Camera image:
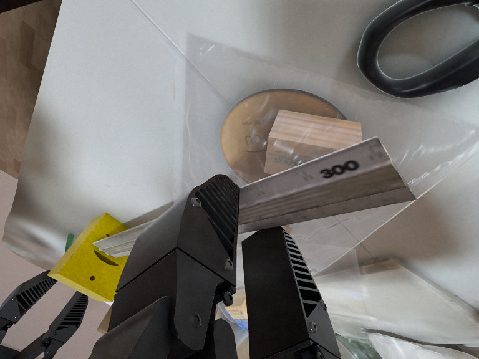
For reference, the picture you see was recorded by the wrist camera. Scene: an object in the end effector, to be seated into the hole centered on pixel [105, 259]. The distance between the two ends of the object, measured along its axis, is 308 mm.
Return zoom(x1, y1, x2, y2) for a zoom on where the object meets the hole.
zoom(50, 210, 150, 310)
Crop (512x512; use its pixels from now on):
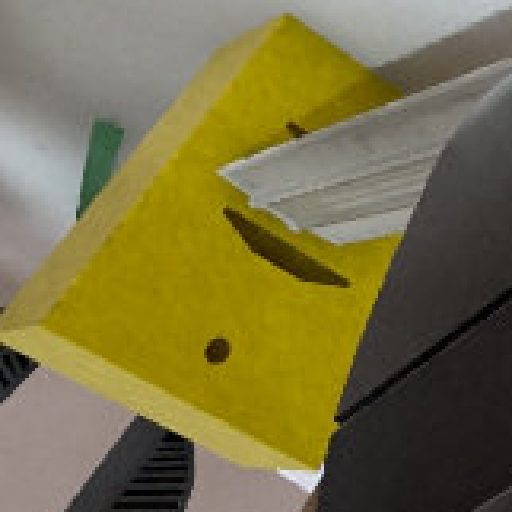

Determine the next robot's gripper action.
Tilt the object's back end 3° to the far side, pivoting on its leading end. Move the object 10 mm toward the bottom of the picture and 1 mm to the far side. Then slide it straight in.

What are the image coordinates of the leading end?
(276, 211)

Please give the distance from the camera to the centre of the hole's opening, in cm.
34.5 cm

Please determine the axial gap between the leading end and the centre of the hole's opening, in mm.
2 mm

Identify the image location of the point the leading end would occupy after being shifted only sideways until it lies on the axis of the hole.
(287, 254)

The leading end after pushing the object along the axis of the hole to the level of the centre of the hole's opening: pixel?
(273, 212)
